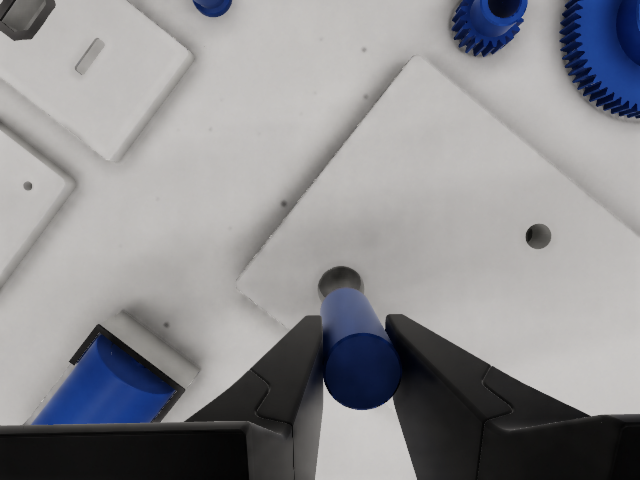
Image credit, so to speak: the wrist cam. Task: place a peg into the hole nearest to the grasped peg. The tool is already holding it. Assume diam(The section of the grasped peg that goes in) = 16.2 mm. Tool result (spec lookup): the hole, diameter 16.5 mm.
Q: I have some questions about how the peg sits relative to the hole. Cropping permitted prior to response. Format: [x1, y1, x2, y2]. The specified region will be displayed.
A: [280, 210, 470, 400]
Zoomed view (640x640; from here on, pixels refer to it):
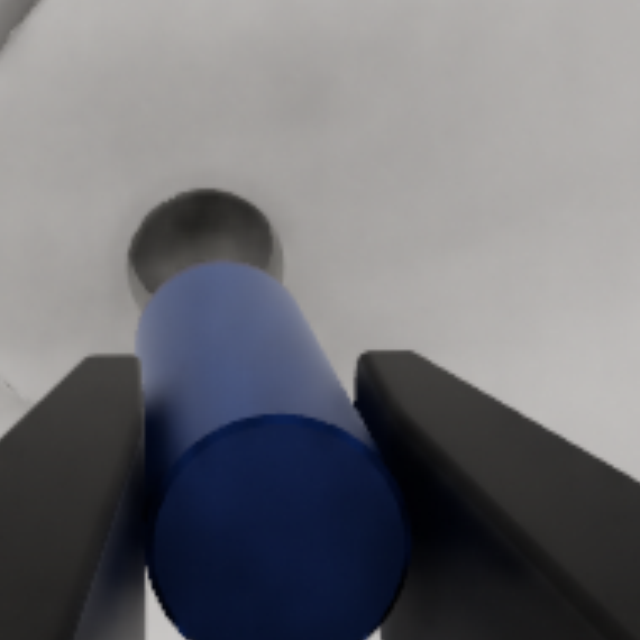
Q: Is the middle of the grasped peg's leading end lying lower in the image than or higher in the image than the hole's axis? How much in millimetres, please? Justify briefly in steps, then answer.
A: Leading end at (221, 344), hole at (205, 267)
Gap along the axis ≈ 21.8 mm
Pushed straight in, it lands at (211, 294)
Its miss has a component of 27.5 px toward the bottom of the picture
Scale that way ≈ 9.14 px/mm
Offset = 27.5 / 9.14 = 3.0 mm
Final answer: 3.0 mm lower
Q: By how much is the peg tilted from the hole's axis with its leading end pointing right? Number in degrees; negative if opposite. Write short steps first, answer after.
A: Leading end at (221, 344)
30 mm back along its center line: (249, 442)
If it were straight, that would be at (241, 446)
The difference has a component of 7.6 px right
At about 13.65 px/mm, that's 7.6 / 13.65 = 0.6 mm
Its rear end leans asin(0.6 / 30) = 1° that way, so its leading end points left
Final answer: -1
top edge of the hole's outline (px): (205, 189)
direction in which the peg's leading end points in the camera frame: [-0.01, -0.08, 1.00]
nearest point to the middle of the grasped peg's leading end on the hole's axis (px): (214, 313)
